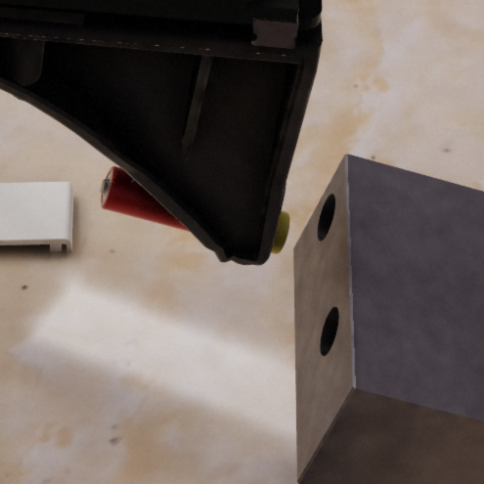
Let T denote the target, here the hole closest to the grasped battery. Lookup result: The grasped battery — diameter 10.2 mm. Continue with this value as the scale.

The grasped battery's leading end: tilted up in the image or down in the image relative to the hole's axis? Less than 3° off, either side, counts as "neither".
neither
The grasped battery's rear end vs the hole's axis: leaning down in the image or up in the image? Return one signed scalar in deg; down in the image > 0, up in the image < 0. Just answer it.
0
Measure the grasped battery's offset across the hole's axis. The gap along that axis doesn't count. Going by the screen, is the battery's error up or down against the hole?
The error is down on the screen.
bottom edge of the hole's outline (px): (320, 241)
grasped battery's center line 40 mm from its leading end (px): (119, 190)
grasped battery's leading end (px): (284, 234)
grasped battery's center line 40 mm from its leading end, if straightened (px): (120, 190)
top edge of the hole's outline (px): (332, 193)
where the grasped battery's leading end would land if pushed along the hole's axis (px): (323, 244)
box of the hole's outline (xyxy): [317, 193, 335, 241]
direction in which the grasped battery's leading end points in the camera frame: [0.94, 0.26, 0.23]
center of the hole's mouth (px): (326, 217)
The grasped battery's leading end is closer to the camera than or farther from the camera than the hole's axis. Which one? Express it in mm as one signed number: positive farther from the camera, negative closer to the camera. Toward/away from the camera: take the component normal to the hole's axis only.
-3.3
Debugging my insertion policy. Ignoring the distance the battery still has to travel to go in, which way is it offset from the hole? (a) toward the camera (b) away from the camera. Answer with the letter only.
a
